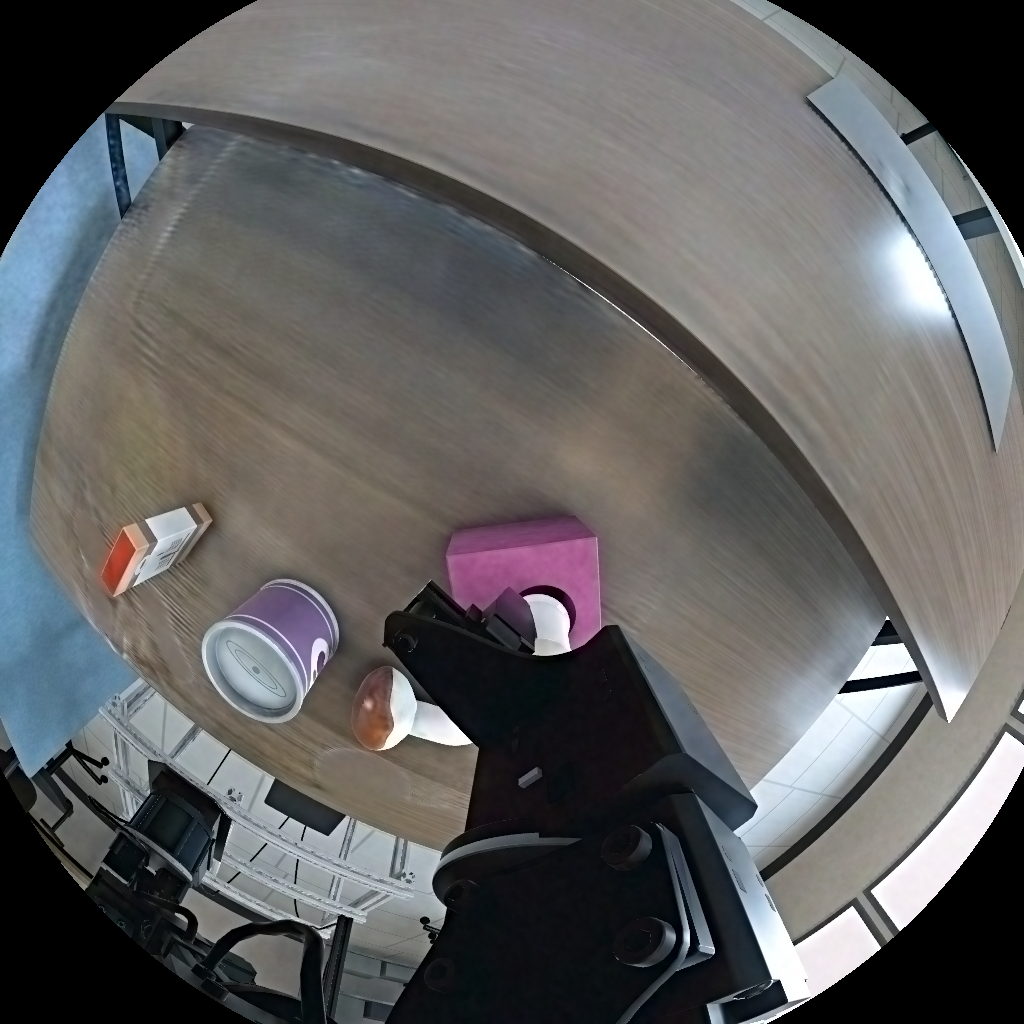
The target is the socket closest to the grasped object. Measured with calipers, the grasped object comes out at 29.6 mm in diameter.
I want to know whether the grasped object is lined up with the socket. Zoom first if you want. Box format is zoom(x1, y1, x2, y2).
zoom(480, 560, 610, 690)
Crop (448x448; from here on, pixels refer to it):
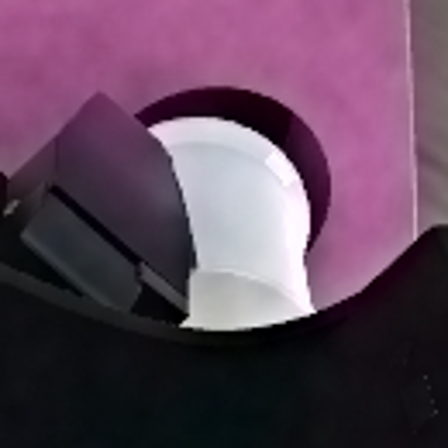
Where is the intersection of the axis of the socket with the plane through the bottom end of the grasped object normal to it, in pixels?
(212, 208)
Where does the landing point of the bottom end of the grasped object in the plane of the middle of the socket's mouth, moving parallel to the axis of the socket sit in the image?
(194, 212)
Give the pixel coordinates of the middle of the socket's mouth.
(210, 200)
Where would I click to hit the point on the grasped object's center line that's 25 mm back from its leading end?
(198, 302)
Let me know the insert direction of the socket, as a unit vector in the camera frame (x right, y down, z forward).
[-0.06, -0.20, 0.98]
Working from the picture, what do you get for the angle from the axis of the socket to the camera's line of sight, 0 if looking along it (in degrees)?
28.0°
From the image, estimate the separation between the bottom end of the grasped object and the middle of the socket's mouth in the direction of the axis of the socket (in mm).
2 mm
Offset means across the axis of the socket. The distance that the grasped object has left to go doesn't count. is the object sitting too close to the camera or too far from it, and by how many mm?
too far from the camera, 1 mm
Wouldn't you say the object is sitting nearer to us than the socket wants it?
No
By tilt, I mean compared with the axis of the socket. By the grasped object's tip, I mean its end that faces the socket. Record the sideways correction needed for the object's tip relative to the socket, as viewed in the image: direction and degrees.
Left, 5.2°
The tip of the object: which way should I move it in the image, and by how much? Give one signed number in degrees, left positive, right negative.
5.2°
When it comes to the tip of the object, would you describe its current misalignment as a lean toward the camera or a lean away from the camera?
Away
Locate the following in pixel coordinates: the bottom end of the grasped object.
(197, 221)
